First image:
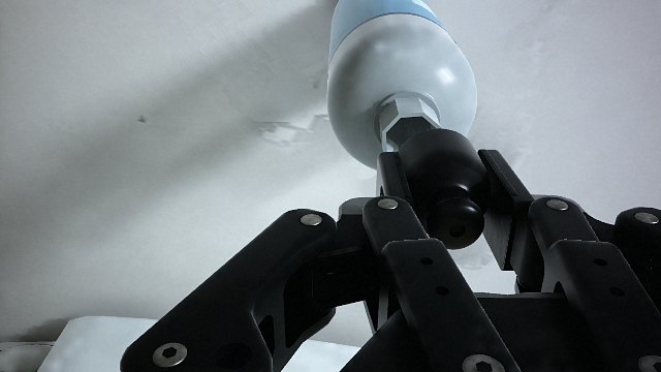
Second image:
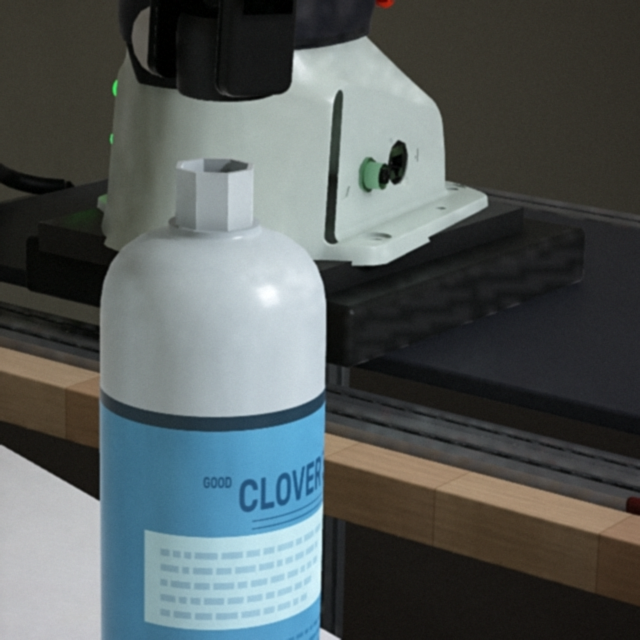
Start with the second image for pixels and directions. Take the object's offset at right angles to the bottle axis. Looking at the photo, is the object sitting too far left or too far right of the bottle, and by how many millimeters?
Too far right, 3.3 mm

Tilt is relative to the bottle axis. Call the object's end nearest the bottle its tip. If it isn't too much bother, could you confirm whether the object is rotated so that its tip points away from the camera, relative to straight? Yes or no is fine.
Yes

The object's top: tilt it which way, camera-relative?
Away from the camera.

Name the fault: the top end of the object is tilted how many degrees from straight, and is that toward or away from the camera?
2 degrees toward the camera

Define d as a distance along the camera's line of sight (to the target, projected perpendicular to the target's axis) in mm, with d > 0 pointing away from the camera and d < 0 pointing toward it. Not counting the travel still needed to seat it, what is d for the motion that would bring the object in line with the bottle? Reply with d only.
3.6
